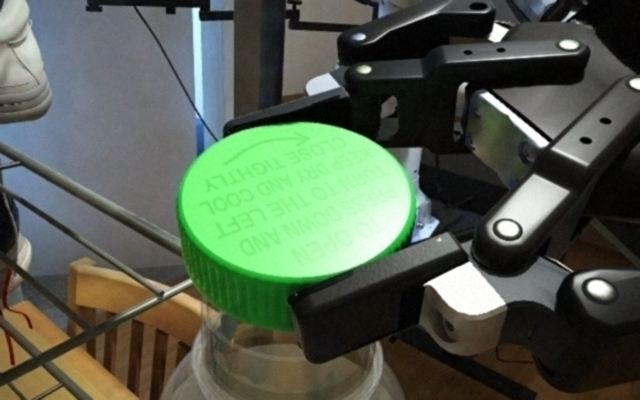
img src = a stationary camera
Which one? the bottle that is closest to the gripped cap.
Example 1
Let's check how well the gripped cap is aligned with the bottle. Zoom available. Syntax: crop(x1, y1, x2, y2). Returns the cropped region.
crop(130, 50, 480, 400)
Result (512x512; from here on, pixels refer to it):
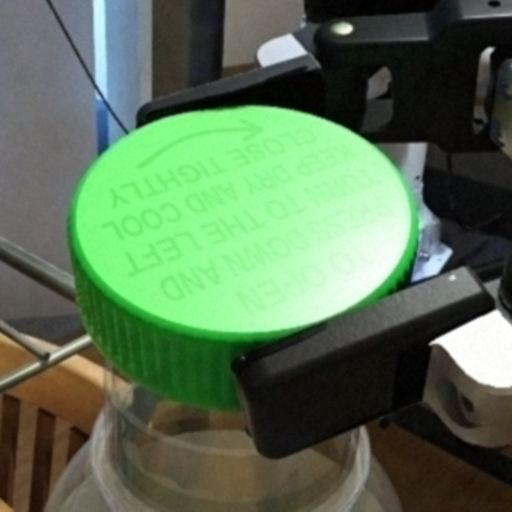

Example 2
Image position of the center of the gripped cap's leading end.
(244, 269)

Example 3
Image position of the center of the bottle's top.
(236, 364)

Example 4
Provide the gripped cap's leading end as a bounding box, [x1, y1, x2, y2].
[77, 166, 407, 414]

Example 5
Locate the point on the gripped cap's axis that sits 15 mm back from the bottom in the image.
(245, 208)

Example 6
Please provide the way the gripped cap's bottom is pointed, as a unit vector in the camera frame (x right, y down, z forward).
[-0.04, 0.73, 0.69]

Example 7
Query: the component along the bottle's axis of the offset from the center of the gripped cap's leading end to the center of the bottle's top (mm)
20 mm

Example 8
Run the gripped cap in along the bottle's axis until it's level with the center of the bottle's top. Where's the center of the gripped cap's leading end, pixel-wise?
(239, 363)

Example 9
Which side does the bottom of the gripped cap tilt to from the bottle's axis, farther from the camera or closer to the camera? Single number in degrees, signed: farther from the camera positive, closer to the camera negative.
20

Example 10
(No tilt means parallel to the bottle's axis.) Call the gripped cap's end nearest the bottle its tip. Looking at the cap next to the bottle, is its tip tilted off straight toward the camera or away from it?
Its tip is tilted off away from the camera.

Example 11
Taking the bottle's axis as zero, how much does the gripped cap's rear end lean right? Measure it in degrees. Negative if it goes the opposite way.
-2

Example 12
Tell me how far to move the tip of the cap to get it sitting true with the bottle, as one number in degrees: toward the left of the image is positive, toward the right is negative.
2°
